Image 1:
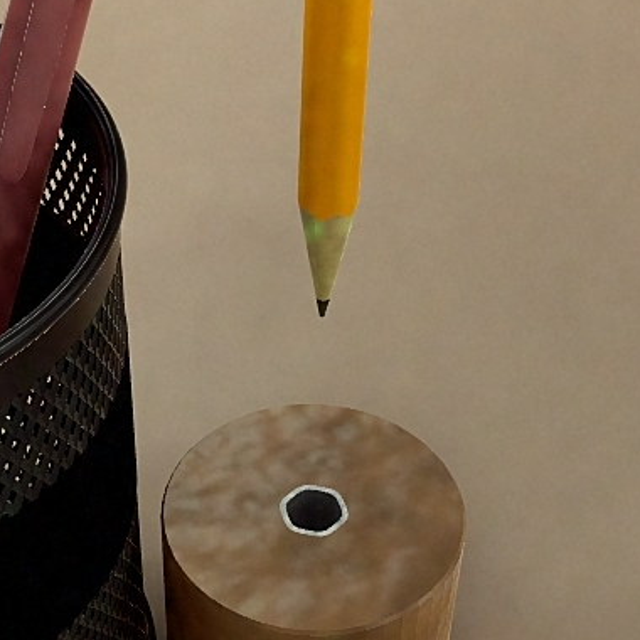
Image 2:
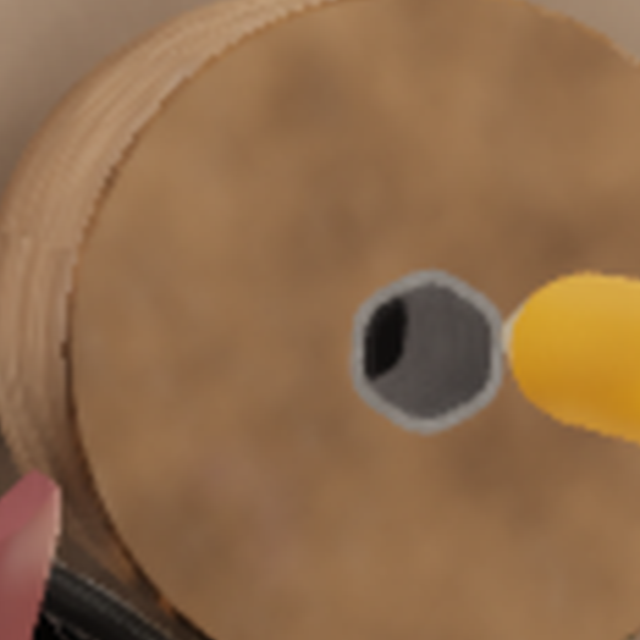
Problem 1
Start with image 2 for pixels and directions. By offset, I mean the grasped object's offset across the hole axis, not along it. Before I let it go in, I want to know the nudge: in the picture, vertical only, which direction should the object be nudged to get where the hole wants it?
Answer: Down
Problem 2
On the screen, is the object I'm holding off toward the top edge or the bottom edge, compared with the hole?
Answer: top
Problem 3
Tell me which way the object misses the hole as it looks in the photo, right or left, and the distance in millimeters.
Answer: Left, 2.8 millimeters
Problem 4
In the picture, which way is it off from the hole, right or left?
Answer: left
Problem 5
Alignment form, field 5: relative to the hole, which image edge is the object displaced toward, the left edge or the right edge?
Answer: Left edge
